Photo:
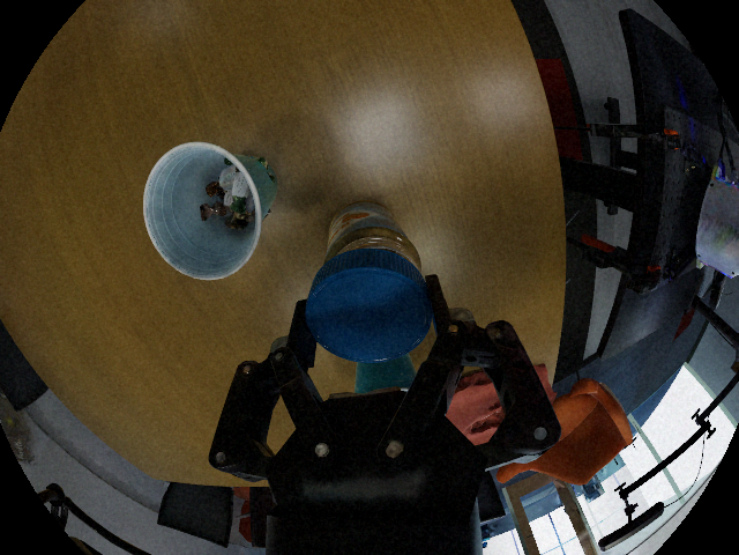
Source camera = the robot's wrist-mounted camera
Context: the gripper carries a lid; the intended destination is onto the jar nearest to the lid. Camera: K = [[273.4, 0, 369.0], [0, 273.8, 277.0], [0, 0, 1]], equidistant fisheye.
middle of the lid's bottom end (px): [369, 301]
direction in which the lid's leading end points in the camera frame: [0.02, -0.54, 0.84]
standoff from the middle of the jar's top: 18 mm
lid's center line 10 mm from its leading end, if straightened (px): [370, 310]
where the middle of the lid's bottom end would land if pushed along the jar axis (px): [366, 286]

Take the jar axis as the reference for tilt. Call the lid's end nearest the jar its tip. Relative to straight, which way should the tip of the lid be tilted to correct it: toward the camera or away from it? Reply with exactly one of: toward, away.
away

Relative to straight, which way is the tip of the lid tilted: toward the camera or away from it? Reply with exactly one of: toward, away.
toward

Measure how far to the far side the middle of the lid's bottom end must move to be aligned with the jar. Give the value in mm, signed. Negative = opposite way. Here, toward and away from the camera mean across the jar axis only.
4

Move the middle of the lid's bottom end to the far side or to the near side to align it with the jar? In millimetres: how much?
4 mm to the far side

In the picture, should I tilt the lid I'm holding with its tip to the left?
Yes

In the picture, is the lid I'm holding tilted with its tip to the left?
No
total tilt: 8°
